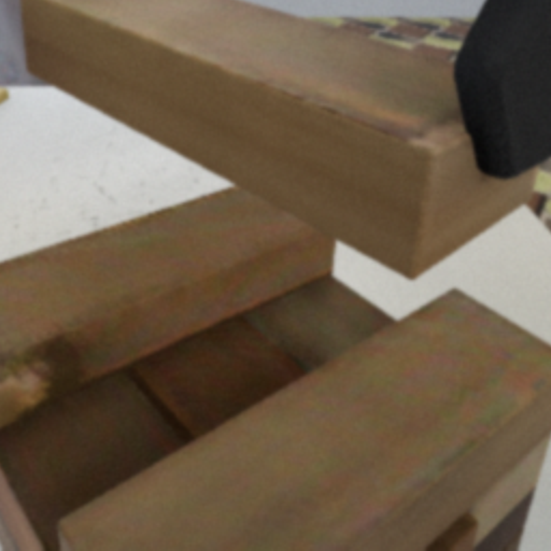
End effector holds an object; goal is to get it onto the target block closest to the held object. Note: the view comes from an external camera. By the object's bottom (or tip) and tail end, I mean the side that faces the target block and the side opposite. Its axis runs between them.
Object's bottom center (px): [238, 126]
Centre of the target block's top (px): [239, 387]
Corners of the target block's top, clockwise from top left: [132, 370], [243, 315], [351, 406], [233, 484]
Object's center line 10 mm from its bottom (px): [240, 51]
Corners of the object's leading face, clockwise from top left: [25, 72], [149, 46], [532, 200], [412, 284]
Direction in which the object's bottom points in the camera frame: [-0.05, 0.91, 0.41]
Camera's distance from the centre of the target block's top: 11.8 cm
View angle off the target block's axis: 46°
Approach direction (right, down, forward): [-0.05, 0.91, 0.41]
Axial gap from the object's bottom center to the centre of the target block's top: 46.2 mm
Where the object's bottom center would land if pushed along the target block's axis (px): [232, 400]

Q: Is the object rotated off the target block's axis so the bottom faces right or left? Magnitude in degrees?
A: 0°

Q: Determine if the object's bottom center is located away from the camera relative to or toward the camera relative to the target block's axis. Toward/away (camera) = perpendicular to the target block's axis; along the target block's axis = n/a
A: Toward

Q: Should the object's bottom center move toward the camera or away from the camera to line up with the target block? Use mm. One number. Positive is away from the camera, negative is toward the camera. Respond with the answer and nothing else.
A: 2.6

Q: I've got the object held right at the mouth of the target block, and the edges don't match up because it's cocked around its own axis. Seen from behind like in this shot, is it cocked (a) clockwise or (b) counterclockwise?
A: b

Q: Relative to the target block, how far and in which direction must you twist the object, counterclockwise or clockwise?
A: Twist it 5° clockwise.

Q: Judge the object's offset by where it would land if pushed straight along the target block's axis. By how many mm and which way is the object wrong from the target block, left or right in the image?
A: 1.1 mm left

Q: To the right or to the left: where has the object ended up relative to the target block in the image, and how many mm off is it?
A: To the left, 1.1 mm
